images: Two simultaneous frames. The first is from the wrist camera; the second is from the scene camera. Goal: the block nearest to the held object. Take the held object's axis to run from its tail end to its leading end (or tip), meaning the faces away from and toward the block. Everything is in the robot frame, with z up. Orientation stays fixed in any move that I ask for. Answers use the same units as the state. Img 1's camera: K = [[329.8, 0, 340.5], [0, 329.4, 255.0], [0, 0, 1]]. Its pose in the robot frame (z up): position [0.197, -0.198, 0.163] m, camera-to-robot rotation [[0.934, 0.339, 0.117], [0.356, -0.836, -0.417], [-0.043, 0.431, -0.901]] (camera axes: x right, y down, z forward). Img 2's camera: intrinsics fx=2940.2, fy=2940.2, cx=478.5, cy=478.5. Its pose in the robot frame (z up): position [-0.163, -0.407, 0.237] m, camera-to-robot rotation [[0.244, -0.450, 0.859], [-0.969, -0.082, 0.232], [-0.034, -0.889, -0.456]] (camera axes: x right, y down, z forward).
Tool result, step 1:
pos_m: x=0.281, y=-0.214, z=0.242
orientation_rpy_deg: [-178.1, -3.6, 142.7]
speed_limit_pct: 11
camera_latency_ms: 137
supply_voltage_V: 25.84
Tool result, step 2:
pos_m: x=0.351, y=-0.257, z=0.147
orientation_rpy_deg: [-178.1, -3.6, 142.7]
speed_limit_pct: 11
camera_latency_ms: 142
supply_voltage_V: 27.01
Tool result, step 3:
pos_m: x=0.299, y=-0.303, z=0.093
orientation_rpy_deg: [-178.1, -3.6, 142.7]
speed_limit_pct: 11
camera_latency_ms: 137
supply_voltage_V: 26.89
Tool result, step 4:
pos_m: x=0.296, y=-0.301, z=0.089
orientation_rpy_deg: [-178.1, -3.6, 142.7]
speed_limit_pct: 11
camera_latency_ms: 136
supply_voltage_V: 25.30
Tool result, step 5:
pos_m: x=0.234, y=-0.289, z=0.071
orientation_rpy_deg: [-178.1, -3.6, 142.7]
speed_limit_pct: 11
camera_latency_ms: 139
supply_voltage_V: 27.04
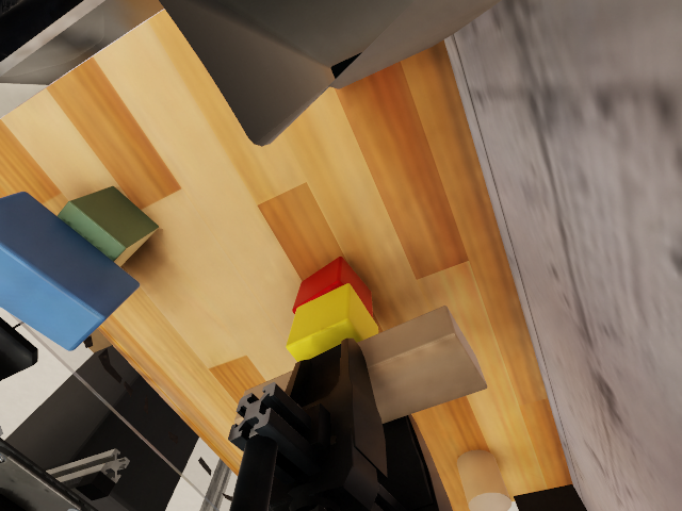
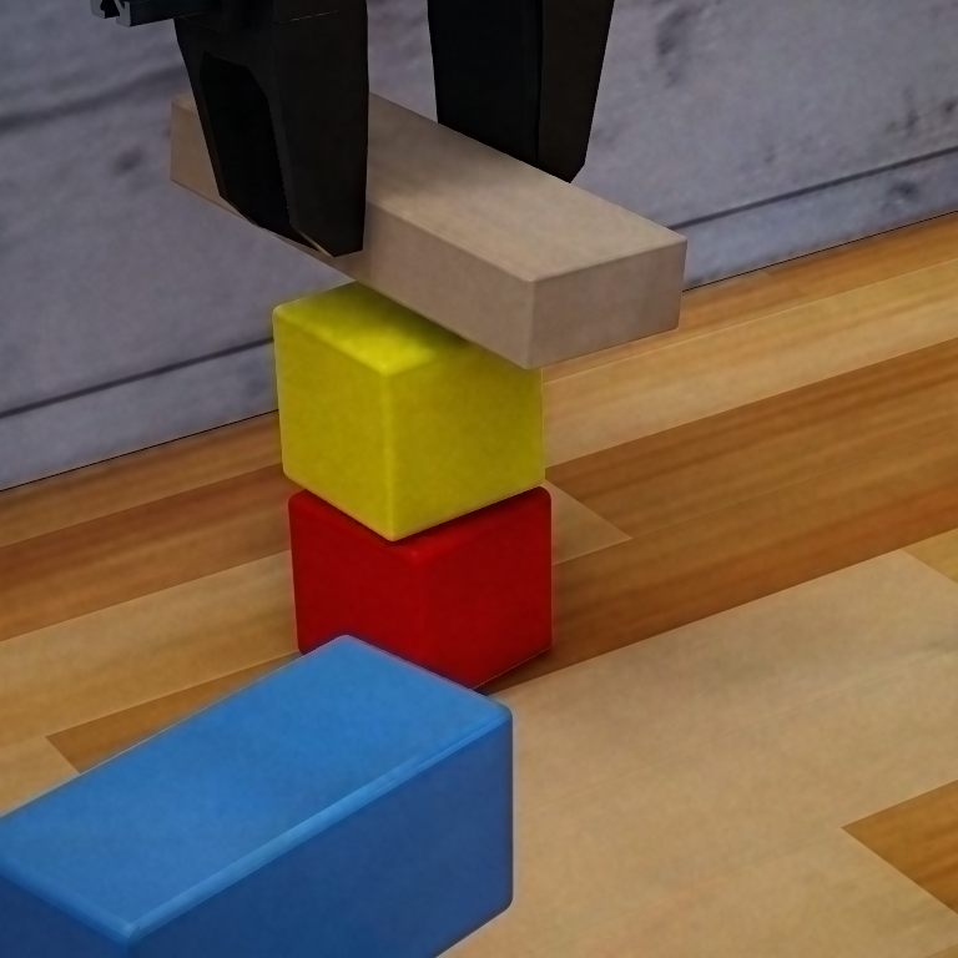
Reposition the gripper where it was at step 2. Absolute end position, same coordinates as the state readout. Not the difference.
x=0.351, y=-0.257, z=0.147
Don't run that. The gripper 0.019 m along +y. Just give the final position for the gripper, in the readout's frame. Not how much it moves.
x=0.234, y=-0.270, z=0.071
